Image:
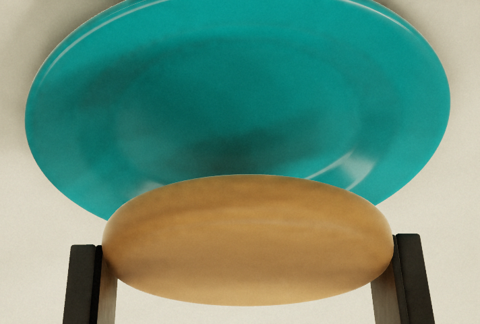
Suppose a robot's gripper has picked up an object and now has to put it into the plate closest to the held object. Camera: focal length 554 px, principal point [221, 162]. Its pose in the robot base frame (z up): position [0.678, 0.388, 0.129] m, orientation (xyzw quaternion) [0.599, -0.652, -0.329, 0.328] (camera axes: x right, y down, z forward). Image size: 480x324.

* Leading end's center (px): [245, 232]
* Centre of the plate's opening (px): [239, 152]
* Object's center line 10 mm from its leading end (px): [246, 273]
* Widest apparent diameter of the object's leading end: 277 px
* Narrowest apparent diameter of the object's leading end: 104 px
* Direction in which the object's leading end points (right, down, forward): [0.01, -0.88, 0.48]
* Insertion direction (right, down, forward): [-0.03, -0.82, 0.57]
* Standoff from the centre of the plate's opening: 19 mm
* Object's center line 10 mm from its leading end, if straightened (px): [248, 271]
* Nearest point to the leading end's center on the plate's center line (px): [243, 219]
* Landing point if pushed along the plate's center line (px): [241, 167]
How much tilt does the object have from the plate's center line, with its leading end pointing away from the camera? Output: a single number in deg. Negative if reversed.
-5.9
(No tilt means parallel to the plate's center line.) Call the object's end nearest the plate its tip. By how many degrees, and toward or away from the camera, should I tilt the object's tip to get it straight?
5.9 degrees, away from the camera.
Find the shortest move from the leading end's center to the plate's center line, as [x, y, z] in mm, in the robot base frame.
[6.5, 0.3, 0.0]
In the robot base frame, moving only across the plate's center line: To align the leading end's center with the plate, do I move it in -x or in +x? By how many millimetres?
+x, 6 mm
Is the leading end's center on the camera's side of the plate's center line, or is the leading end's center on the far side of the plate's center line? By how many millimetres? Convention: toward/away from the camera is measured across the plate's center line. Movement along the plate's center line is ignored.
Far side, 6 mm
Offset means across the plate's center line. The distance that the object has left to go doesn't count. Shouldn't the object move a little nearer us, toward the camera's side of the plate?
Yes
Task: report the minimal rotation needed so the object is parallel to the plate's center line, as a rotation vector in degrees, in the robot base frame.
[3, 6, 0]
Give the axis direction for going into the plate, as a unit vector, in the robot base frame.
[0.00, 0.00, -1.00]
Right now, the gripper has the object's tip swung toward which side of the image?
Right
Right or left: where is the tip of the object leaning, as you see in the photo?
right
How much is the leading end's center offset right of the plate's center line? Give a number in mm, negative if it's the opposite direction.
0
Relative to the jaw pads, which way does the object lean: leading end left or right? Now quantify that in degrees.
Right, 1.1°
